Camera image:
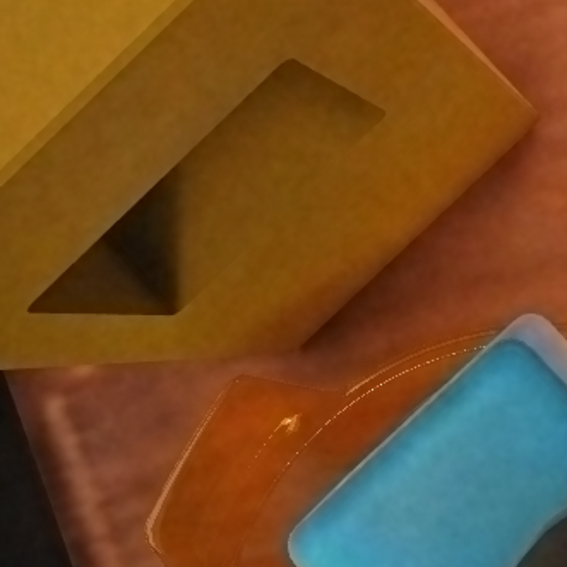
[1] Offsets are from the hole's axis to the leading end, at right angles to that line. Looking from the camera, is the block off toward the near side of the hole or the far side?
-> Far side
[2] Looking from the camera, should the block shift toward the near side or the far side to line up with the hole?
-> Near side
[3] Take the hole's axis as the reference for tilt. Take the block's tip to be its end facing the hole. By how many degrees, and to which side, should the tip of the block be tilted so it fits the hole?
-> 2° to the right
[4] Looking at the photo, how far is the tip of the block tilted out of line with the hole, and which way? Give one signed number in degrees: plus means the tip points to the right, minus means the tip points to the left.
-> -2°
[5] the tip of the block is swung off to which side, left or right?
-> left
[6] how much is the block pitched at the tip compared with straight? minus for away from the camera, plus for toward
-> +8°
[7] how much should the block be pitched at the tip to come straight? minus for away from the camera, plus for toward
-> -8°
